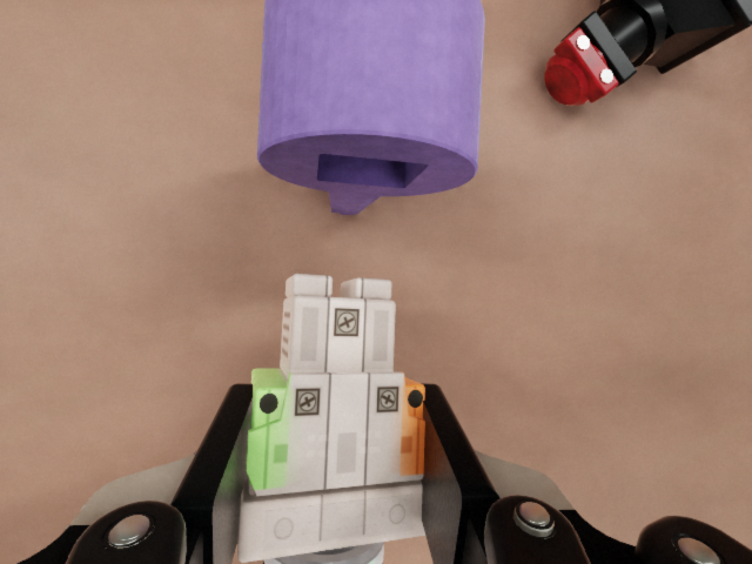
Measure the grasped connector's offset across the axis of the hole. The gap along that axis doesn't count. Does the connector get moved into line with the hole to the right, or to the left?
right

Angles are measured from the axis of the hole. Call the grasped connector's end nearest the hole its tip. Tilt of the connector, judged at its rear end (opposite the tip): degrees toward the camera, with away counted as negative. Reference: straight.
4°

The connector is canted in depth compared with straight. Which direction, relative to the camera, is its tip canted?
Away from the camera
